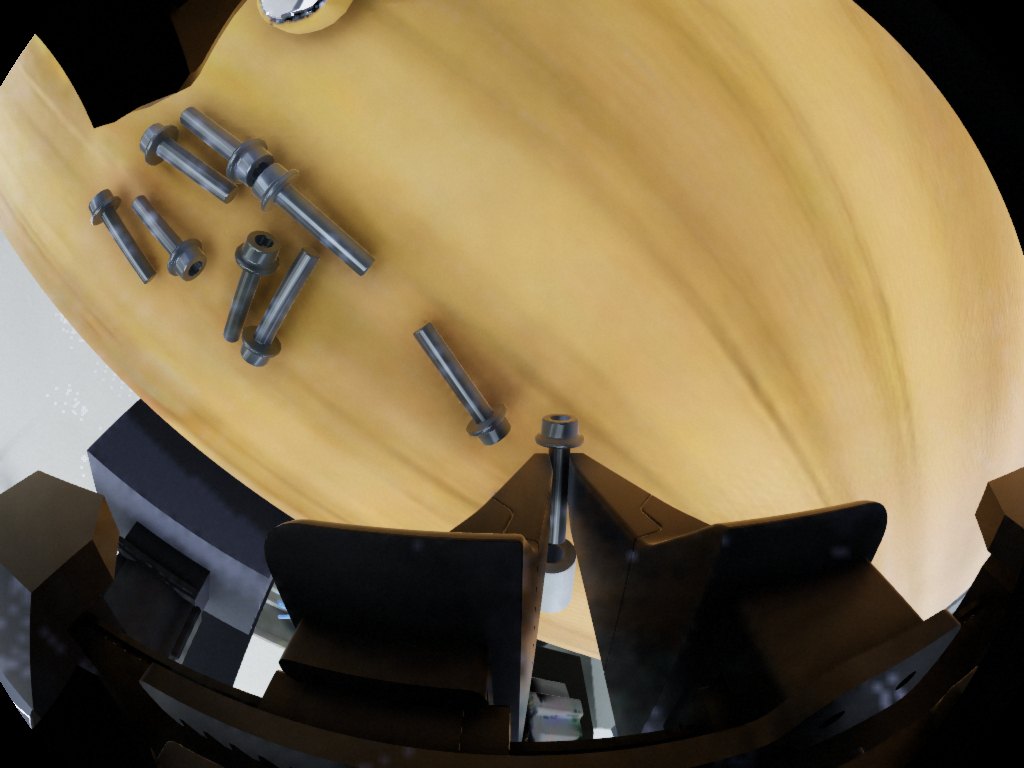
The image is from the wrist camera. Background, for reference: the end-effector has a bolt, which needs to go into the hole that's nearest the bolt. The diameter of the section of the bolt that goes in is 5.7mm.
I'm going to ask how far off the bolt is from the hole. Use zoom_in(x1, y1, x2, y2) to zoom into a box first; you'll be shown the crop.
zoom_in(480, 450, 640, 610)
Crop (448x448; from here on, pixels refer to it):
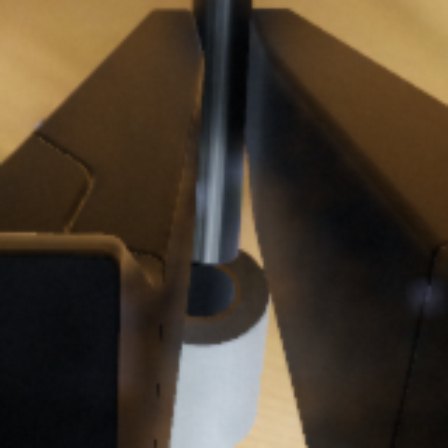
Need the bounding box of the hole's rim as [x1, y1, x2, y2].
[169, 265, 235, 317]
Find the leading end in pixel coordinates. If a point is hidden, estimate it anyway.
(211,252)
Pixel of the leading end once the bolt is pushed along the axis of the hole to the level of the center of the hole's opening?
(209,279)
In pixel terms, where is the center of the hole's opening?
(202,290)
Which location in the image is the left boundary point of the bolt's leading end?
(182,251)
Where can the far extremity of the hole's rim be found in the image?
(203,265)
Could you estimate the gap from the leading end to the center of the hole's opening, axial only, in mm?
4.8 mm
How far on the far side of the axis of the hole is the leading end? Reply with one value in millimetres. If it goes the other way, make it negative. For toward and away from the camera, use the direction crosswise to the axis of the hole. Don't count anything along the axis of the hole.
+1.5
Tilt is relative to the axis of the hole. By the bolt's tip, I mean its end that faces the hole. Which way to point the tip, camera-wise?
Away from the camera.
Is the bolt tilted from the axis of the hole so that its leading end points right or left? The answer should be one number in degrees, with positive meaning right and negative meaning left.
-1
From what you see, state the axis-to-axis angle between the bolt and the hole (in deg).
21°
